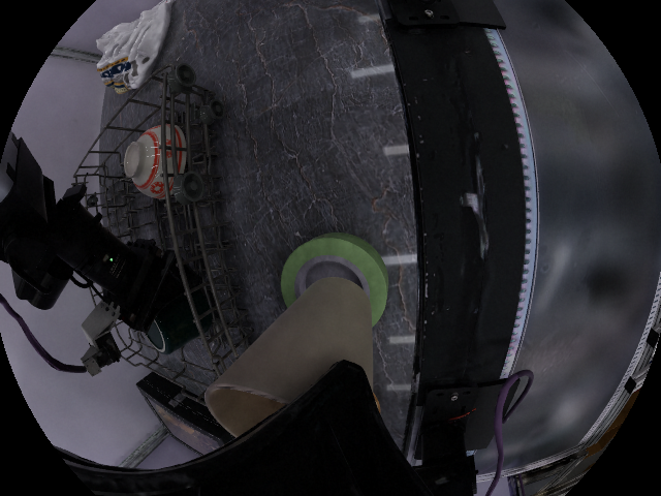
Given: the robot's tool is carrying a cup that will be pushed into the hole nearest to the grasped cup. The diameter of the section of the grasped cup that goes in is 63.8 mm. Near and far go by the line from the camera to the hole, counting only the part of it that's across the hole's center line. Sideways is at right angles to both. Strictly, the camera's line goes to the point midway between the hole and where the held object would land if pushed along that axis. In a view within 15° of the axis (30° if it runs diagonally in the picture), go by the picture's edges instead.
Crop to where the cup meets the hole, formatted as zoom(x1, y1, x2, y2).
zoom(200, 200, 430, 430)
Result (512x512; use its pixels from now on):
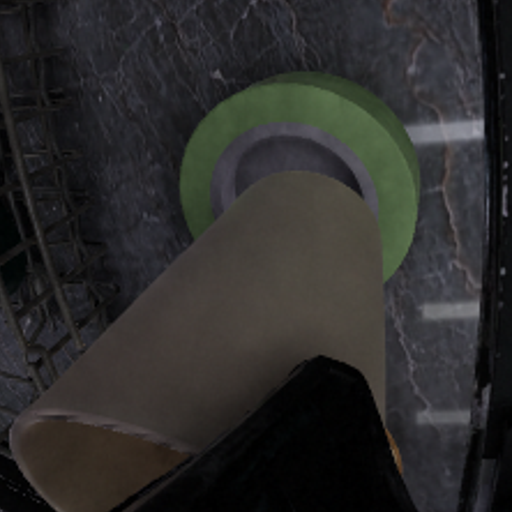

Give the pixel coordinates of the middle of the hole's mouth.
[290, 206]

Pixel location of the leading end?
[305, 236]

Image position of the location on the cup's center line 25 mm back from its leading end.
[291, 273]

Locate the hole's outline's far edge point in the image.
[258, 258]

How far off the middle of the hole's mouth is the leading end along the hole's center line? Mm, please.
18.0 mm

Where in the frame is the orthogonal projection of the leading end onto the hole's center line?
[278, 224]

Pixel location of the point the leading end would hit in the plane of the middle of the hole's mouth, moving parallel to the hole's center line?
[316, 217]

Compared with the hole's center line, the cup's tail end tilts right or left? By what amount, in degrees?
5 degrees right

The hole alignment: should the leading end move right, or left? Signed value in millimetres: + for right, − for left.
-11.8

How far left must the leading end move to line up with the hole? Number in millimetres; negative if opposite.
11.8

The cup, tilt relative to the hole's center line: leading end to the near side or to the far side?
Near side

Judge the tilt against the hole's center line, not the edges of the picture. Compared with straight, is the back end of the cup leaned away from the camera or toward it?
Away from the camera
